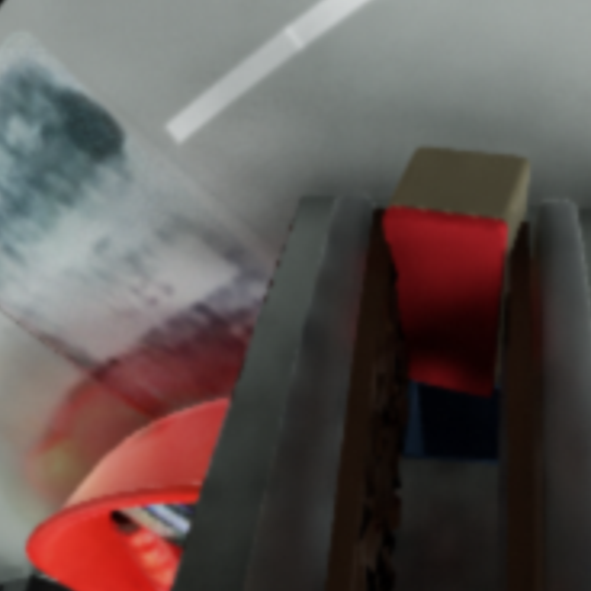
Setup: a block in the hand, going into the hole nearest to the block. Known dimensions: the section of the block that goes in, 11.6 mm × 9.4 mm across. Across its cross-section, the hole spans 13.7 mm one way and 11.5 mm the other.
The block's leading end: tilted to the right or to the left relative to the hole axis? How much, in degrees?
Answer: 0 degrees

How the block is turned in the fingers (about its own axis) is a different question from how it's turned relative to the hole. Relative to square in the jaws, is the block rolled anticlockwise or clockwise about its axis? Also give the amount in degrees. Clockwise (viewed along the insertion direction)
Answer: 15 degrees clockwise

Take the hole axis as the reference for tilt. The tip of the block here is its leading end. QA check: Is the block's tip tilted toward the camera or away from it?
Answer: The tip is tilted 9° away from the camera.

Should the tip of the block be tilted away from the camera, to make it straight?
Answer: No

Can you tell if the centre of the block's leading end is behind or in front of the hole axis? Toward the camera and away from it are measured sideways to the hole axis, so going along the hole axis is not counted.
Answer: Behind

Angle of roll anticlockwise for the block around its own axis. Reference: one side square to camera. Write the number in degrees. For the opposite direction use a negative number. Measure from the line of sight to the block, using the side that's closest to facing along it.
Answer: -19

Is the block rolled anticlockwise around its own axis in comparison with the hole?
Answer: No

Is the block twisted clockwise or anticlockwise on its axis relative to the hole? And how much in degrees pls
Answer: 12 degrees clockwise
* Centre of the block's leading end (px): (459, 359)
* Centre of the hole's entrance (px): (460, 421)
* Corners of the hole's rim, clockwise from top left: (415, 383), (513, 389), (508, 461), (403, 453)
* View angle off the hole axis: 34 degrees
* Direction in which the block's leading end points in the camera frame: [0.01, 0.61, 0.80]
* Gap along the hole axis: 9.1 mm
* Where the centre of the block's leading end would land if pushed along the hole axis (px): (461, 400)
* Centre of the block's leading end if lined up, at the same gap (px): (458, 380)
